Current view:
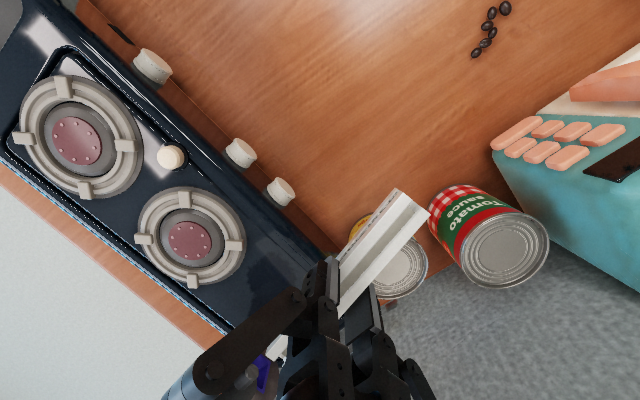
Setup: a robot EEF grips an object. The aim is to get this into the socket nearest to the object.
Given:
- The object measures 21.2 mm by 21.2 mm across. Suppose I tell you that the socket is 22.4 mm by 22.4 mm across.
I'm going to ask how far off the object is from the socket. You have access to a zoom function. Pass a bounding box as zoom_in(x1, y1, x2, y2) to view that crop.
zoom_in(160, 270, 290, 400)
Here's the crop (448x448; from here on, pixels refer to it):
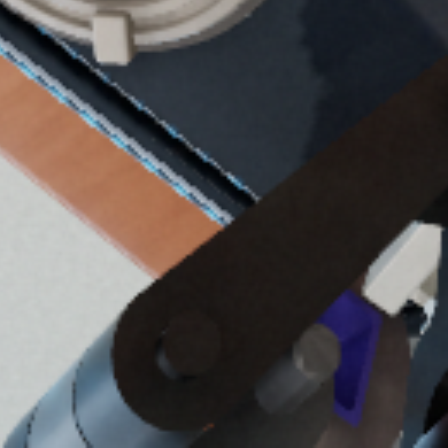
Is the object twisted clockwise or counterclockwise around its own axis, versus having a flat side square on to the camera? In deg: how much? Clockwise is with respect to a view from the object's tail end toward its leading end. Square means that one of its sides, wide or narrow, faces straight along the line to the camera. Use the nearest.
Counterclockwise, 19°
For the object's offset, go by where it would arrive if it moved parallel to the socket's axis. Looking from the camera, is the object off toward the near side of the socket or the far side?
Near side
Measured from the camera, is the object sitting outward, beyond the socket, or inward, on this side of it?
Inward
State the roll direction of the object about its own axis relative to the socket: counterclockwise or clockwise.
Clockwise
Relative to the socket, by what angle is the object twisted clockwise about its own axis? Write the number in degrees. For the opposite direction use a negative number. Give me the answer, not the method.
6
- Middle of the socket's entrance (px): [325, 334]
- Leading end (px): [417, 284]
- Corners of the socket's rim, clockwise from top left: [301, 260], [374, 318], [352, 413], [270, 351]
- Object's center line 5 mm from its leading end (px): [432, 267]
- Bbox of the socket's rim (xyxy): [270, 260, 374, 413]
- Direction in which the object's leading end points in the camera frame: [-0.61, 0.77, 0.17]
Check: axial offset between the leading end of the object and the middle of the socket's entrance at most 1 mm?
No
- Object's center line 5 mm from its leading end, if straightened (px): [435, 271]
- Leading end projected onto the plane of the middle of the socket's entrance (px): [308, 366]
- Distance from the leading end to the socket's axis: 8.9 mm
